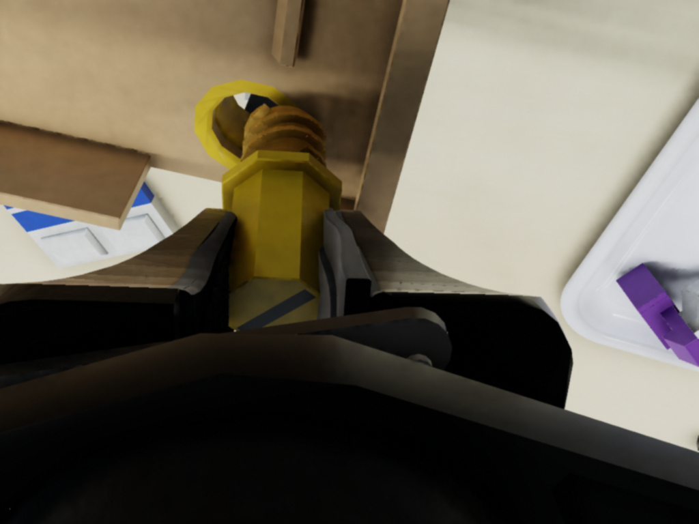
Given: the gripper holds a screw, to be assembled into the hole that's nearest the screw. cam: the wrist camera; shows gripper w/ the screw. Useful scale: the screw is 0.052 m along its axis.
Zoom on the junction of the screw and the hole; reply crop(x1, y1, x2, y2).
crop(150, 30, 490, 370)
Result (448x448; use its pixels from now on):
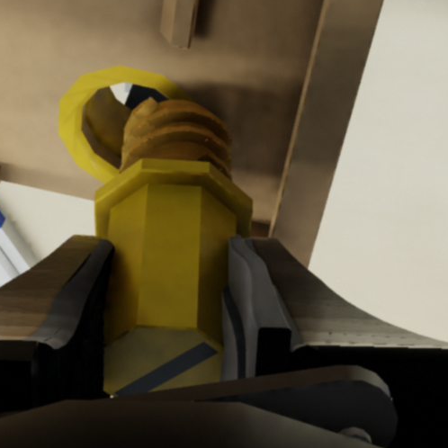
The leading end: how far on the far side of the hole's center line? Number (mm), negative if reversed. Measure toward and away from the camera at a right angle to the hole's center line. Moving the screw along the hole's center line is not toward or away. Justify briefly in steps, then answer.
Leading end at x=178, y=131, hole at x=134, y=133
Gap along the axis ≈ 3.7 mm
Pushed straight in, it lands at x=182, y=119
Its miss has a component of 30.0 px closer to the camera
Scale that way ≈ 4.53 px/mm
Offset = 30.0 / 4.53 = 6.6 mm
So: -6.6
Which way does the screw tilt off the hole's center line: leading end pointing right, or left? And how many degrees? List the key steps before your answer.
Leading end at x=178, y=131
50 mm back along its center line: x=165, y=360
If it were straight, that would be at x=109, y=348
The difference has a component of 57.3 px right
At about 7.27 px/mm, that's 57.3 / 7.27 = 7.9 mm
Its rear end leans asin(7.9 / 50) = 9° that way, so its leading end points left
So: left, 9 degrees
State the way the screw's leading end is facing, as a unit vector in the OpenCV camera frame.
[-0.02, -0.74, 0.67]
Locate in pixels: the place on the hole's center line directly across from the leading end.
x=129, y=146
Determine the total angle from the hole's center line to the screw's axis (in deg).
9 degrees
